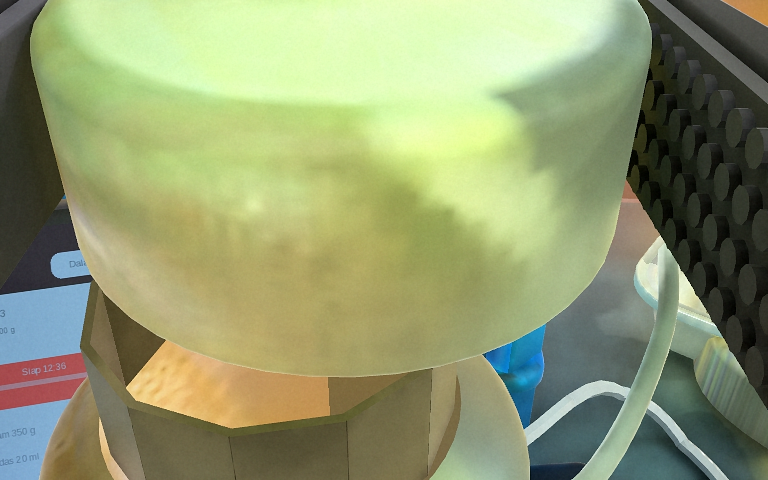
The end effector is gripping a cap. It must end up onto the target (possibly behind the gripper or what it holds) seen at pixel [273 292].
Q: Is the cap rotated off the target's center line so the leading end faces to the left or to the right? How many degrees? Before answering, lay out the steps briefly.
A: Leading end at (349, 195)
20 mm back along its center line: (345, 43)
If it were straight, that would be at (344, 43)
The difference has a component of 1.0 px to the right
At about 9.02 px/mm, that's 1.0 / 9.02 = 0.1 mm
Its rear end leans asin(0.1 / 20) = 0° that way
So: 0°

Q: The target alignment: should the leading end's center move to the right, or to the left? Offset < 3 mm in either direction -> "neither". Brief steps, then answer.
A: Leading end at (349, 195), target at (273, 292)
Gap along the axis ≈ 25.9 mm
Pushed straight on, it lands at (353, 349)
Its miss has a component of 76.1 px to the right
Scale that way ≈ 6.74 px/mm
Offset = 76.1 / 6.74 = 11.3 mm
So: left

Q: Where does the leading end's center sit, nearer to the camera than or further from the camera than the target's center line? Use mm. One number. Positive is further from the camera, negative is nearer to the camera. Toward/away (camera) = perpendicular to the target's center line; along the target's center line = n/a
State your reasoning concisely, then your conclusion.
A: Leading end at (349, 195), target at (273, 292)
Gap along the axis ≈ 25.9 mm
Pushed straight on, it lands at (353, 349)
Its miss has a component of 62.2 px nearer to the camera
Scale that way ≈ 4.41 px/mm
Offset = 62.2 / 4.41 = 14.1 mm
So: -14.1

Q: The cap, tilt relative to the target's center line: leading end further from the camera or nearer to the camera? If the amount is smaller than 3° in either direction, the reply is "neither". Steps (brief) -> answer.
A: Leading end at (349, 195)
20 mm back along its center line: (345, 43)
If it were straight, that would be at (344, 43)
The difference has a component of 0.4 px nearer to the camera
At about 3.58 px/mm, that's 0.4 / 3.58 = 0.1 mm
Its rear end leans asin(0.1 / 20) = 0° that way
So: neither
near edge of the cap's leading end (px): (376, 381)
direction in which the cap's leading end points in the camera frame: [-0.01, 0.81, 0.59]
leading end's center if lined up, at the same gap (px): (258, 145)
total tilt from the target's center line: 0°
